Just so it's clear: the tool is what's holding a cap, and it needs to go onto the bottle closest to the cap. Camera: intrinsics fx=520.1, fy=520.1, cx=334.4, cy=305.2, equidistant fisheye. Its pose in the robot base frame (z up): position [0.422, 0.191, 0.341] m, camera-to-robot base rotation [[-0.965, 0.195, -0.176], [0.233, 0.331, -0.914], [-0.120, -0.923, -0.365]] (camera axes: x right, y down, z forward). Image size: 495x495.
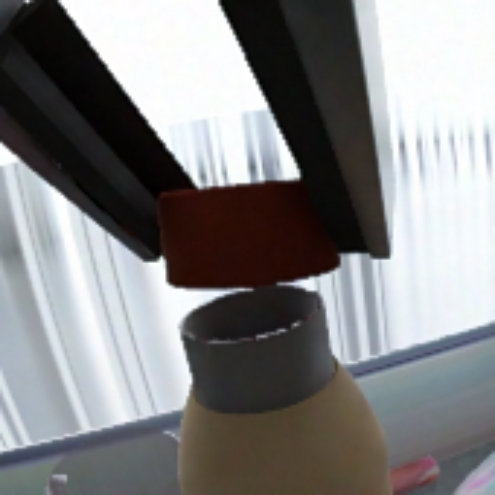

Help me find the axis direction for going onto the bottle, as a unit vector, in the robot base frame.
[0.00, 0.00, -1.00]
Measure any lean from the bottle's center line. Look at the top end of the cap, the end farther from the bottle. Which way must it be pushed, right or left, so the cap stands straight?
Left
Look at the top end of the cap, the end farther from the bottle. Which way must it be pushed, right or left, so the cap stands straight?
Left
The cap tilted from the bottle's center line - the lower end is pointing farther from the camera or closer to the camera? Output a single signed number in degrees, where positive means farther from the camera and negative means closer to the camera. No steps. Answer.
-7
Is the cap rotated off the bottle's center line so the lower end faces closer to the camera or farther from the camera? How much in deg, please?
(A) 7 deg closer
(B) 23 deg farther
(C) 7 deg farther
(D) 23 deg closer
A
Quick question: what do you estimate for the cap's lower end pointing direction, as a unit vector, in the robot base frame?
[0.08, 0.12, -0.99]
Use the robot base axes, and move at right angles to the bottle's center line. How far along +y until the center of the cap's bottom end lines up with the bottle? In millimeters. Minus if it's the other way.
-3
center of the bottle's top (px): [250, 310]
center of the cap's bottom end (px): [253, 271]
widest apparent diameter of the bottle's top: 149 px
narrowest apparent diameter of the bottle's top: 53 px
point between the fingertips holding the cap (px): [263, 220]
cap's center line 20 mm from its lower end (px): [245, 183]
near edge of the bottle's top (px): [255, 340]
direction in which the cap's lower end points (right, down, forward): [0.07, 0.97, 0.24]
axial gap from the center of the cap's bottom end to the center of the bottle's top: 11 mm
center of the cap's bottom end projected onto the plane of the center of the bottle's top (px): [261, 313]
